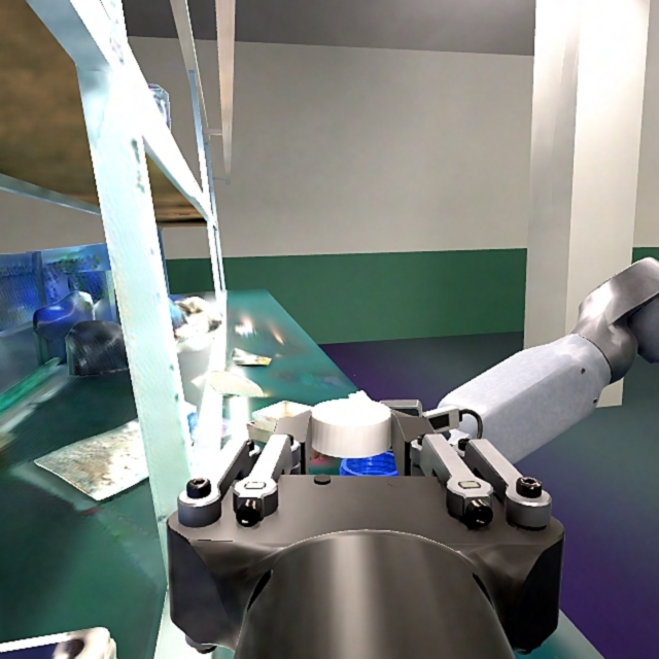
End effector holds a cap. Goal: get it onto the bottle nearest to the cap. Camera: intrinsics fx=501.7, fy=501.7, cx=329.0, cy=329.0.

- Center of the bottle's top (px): (373, 462)
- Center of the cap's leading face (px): (350, 442)
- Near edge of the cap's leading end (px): (350, 458)
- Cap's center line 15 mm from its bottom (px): (351, 410)
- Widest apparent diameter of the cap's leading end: 82 px
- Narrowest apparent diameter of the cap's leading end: 30 px
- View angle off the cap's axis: 69°
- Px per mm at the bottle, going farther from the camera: 0.9
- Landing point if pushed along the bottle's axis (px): (351, 471)
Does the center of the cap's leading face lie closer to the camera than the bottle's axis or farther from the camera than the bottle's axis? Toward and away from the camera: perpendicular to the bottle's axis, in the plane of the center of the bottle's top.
Closer
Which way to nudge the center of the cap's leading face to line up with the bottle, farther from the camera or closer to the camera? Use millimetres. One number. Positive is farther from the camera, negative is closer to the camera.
9
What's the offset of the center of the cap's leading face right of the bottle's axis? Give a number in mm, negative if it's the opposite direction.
-10
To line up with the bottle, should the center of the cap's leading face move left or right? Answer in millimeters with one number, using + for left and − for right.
-10
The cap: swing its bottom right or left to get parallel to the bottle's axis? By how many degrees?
Right, 1°
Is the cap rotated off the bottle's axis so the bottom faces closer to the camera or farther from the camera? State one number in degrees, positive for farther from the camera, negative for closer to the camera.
-1
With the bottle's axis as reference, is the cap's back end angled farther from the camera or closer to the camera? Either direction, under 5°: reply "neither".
neither
